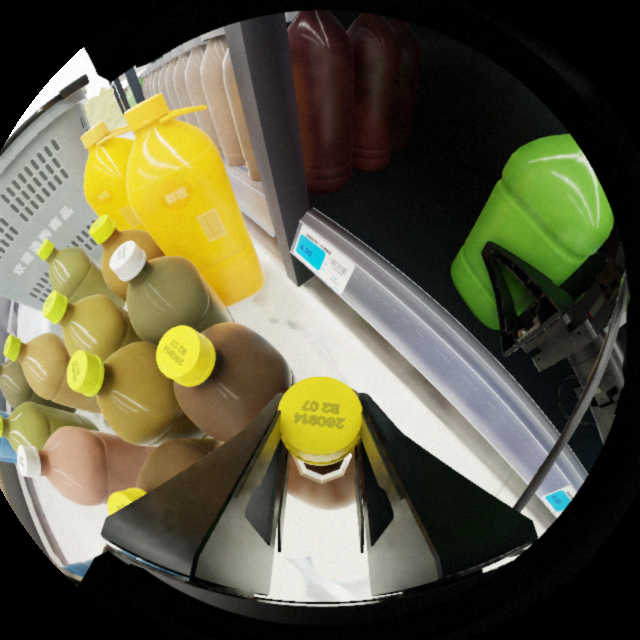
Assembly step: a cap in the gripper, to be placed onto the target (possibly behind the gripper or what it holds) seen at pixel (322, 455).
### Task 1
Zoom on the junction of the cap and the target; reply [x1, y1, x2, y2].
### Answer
[250, 330, 460, 540]
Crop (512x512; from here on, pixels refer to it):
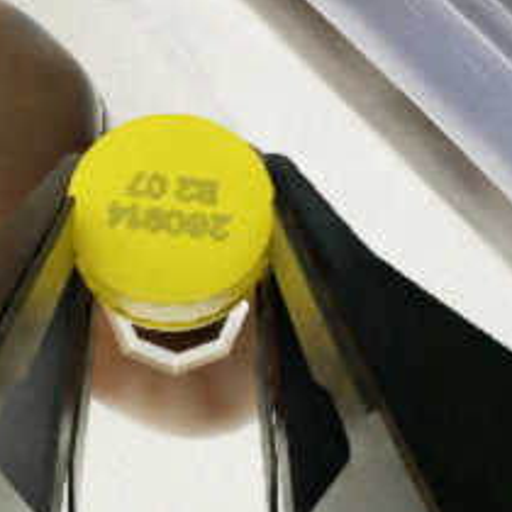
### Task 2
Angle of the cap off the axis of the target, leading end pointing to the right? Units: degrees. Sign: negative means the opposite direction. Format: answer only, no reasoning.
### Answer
-2
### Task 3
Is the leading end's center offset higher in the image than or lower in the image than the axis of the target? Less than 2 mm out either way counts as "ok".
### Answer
higher
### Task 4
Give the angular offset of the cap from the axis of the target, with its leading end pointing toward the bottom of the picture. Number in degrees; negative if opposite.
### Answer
16
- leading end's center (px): (171, 236)
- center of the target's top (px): (175, 306)
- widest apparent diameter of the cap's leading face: 194 px
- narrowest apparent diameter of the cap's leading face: 179 px
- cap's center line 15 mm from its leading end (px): (170, 206)
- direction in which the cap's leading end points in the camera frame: [0.01, 0.66, 0.75]
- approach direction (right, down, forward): [0.05, 0.42, 0.90]
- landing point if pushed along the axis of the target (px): (174, 237)
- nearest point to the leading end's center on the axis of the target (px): (173, 312)
